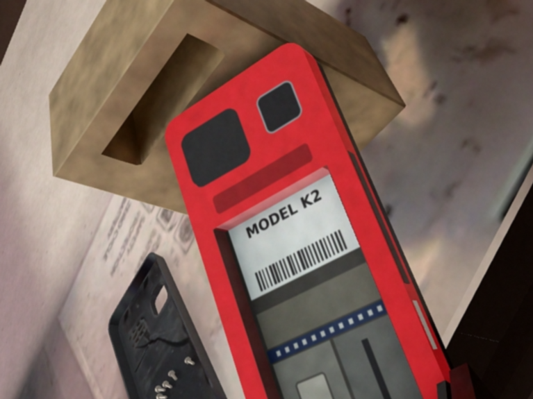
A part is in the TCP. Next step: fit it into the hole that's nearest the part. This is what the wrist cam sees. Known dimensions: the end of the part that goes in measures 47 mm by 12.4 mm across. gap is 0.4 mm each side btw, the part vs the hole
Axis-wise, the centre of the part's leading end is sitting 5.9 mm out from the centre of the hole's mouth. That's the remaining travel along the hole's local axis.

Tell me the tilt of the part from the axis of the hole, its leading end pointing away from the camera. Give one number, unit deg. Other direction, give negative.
-18
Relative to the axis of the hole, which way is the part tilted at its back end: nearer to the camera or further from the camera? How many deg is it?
Further, 18°
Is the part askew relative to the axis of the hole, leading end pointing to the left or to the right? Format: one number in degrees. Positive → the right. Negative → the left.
-3
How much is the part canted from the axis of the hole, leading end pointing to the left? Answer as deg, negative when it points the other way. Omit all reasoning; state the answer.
3
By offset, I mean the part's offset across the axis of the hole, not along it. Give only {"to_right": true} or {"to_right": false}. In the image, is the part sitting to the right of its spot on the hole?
{"to_right": true}
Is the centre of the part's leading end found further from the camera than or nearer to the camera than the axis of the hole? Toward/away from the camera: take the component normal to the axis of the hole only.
Nearer
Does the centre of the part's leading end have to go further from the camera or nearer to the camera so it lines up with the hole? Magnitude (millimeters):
Further, 3.1 mm
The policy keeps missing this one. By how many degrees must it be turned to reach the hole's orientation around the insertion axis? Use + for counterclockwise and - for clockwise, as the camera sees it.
14°
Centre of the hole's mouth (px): (161, 105)
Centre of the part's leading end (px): (237, 90)
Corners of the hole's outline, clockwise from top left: (187, 33), (227, 52), (139, 166), (100, 154)
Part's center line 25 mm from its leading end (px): (266, 167)
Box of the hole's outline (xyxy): [100, 33, 227, 166]
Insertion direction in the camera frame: [-0.25, -0.74, 0.63]
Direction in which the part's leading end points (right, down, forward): [-0.32, -0.88, 0.36]
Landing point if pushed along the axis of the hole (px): (233, 77)
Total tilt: 18°
